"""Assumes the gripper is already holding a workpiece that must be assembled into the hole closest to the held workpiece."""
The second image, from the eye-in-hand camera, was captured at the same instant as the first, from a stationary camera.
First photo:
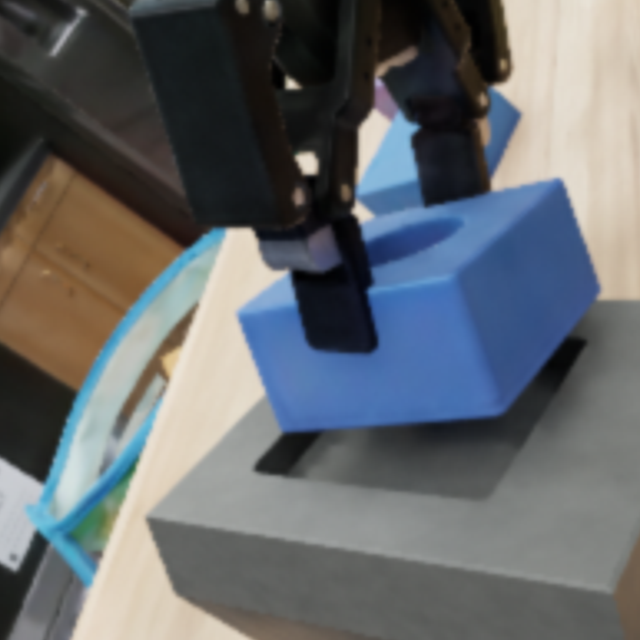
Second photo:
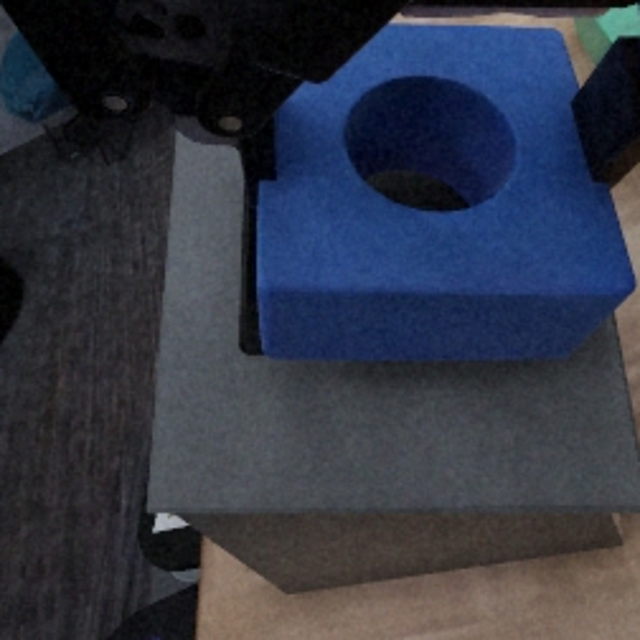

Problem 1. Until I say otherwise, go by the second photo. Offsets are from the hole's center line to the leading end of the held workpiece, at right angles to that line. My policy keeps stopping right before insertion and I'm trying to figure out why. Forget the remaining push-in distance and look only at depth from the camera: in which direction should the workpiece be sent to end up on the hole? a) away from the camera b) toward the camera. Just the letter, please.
a

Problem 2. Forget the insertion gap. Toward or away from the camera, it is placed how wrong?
Too much toward the camera

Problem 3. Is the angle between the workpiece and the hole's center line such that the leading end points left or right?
Left

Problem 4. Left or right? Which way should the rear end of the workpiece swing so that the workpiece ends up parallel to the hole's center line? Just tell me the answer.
Left

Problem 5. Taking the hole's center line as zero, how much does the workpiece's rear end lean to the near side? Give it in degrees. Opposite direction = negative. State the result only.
-9

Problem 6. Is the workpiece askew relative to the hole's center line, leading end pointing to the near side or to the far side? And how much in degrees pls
Near side, 9°

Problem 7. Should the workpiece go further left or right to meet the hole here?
left

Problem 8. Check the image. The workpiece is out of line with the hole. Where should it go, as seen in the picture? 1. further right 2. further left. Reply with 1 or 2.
2
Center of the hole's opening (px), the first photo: [423, 403]
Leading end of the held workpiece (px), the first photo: [445, 360]
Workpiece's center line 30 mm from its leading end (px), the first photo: [410, 267]
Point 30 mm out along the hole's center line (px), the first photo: [396, 314]
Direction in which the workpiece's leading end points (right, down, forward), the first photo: [0.35, 0.93, 0.12]
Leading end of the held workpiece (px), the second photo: [404, 228]
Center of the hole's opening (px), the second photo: [374, 222]
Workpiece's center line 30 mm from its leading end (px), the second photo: [423, 160]
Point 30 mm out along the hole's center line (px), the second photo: [378, 173]
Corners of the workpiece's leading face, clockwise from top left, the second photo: [267, 121], [519, 122], [573, 361], [261, 361]
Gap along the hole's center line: 10.1 mm
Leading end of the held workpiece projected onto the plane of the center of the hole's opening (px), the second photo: [401, 242]
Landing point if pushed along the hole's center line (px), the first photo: [453, 390]

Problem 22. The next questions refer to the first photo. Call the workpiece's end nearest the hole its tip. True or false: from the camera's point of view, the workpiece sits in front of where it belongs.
False

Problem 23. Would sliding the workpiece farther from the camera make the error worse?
Yes

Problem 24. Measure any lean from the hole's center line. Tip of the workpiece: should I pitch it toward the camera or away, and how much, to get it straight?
Away, 9°
